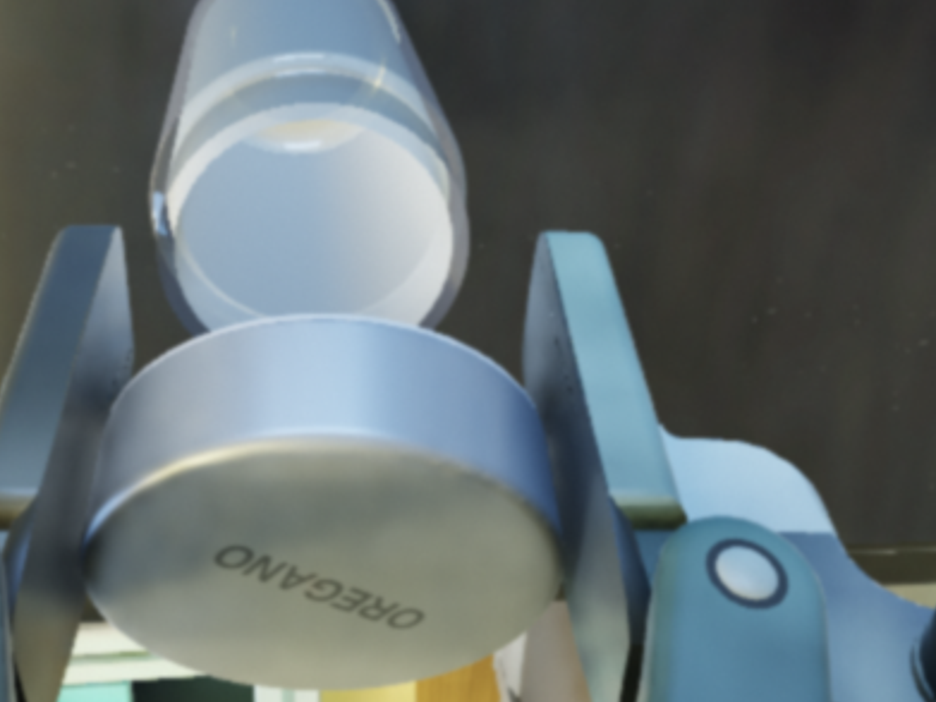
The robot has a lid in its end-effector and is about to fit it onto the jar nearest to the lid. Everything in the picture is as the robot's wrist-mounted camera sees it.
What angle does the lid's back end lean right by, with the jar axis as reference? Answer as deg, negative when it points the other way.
-5

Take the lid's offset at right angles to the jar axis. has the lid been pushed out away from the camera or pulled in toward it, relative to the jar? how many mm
pushed out away from the camera, 7.8 mm

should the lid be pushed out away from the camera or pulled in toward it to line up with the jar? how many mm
pulled in toward the camera, 7.8 mm

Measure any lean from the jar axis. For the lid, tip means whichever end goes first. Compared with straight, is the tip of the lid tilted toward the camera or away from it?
The tip is tilted 18° toward the camera.
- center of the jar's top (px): (309, 209)
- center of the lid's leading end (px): (325, 458)
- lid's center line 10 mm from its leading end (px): (323, 549)
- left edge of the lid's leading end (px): (106, 463)
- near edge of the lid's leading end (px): (306, 311)
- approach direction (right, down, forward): [-0.08, -0.36, 0.93]
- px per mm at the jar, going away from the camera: 6.6
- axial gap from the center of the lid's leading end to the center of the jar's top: 43.1 mm
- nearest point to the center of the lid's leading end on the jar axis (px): (325, 393)
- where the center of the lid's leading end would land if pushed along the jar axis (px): (310, 261)
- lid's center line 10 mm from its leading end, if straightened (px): (330, 526)
